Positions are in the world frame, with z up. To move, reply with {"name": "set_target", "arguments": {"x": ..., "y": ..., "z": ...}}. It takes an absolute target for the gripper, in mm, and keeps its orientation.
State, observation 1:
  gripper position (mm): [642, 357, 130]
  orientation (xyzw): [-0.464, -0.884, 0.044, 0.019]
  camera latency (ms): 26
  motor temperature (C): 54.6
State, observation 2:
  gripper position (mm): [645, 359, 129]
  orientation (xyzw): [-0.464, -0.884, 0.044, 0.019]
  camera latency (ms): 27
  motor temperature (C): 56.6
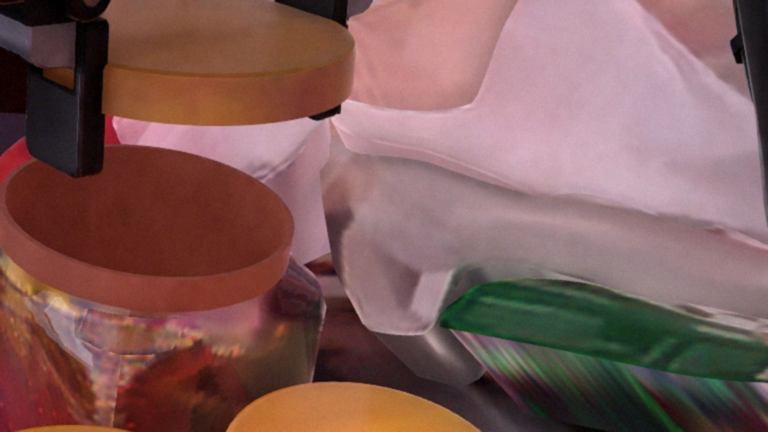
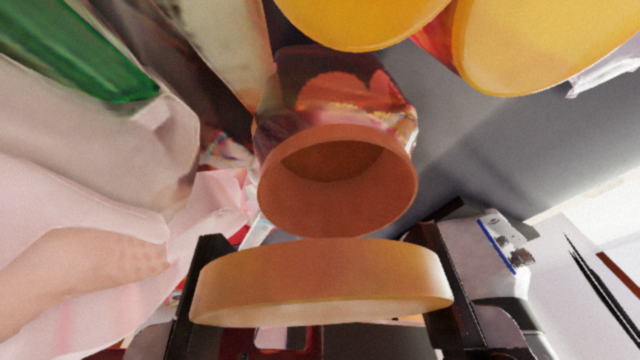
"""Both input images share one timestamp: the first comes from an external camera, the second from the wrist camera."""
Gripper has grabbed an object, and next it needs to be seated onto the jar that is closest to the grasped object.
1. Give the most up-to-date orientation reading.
[-0.464, -0.884, 0.044, 0.019]
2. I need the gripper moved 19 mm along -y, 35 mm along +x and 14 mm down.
{"name": "set_target", "arguments": {"x": 680, "y": 340, "z": 115}}
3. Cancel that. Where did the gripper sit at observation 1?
[642, 357, 130]
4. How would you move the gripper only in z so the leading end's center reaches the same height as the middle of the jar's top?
{"name": "set_target", "arguments": {"x": 645, "y": 359, "z": 94}}
